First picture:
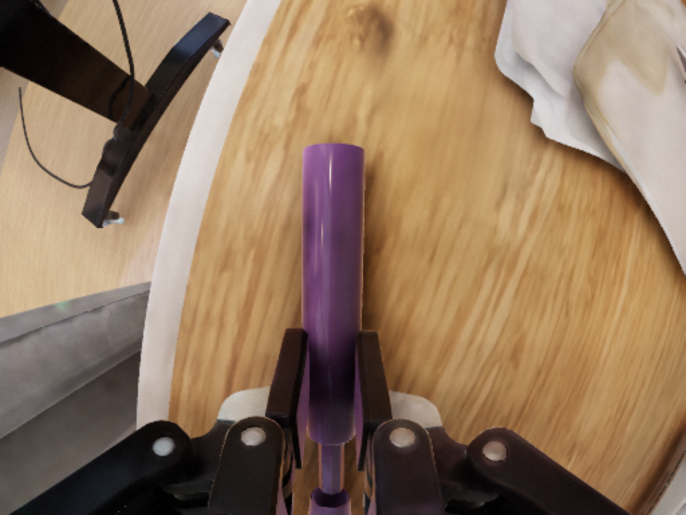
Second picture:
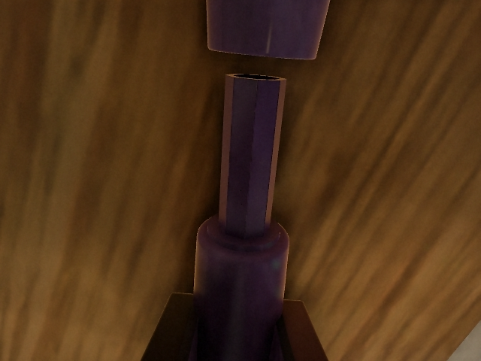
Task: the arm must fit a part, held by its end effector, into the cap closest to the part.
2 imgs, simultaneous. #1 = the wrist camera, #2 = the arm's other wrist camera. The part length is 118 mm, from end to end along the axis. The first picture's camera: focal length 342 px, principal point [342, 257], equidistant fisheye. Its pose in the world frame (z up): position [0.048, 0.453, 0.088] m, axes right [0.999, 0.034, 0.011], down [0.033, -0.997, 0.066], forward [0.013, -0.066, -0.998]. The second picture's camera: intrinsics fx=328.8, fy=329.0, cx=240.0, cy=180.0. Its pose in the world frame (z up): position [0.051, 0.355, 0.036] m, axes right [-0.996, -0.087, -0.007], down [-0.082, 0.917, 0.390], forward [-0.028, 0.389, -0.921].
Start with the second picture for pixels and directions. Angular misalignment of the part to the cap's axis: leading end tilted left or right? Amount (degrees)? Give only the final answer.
1 deg left
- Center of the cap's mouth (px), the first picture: [330, 496]
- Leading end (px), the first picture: [331, 486]
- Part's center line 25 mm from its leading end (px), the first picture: [331, 435]
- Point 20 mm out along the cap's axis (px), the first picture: [331, 456]
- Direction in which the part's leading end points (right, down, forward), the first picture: [-0.01, 1.00, 0.08]
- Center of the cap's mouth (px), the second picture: [261, 54]
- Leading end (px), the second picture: [256, 76]
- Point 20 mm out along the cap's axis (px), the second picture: [247, 186]
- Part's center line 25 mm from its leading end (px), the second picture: [244, 224]
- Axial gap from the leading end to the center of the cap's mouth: 0.003 m
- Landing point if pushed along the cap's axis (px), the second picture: [258, 53]
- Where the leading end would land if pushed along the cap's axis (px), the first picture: [331, 492]
